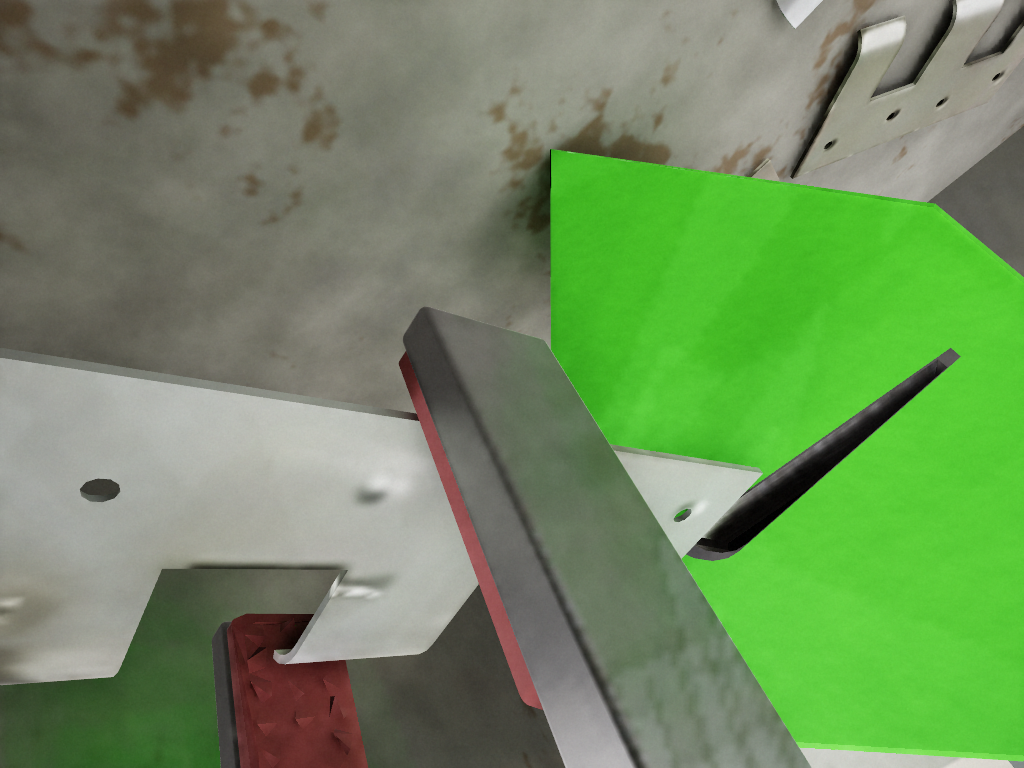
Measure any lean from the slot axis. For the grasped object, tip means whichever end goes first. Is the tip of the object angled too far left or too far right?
Too far right
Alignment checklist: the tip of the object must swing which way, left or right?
left
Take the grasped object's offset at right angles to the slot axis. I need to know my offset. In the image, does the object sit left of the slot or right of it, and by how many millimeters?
Left of it, 26.1 mm
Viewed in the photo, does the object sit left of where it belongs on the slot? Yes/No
Yes
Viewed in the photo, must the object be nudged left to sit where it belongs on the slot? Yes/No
No
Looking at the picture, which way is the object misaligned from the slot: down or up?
Down
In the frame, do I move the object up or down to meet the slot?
up
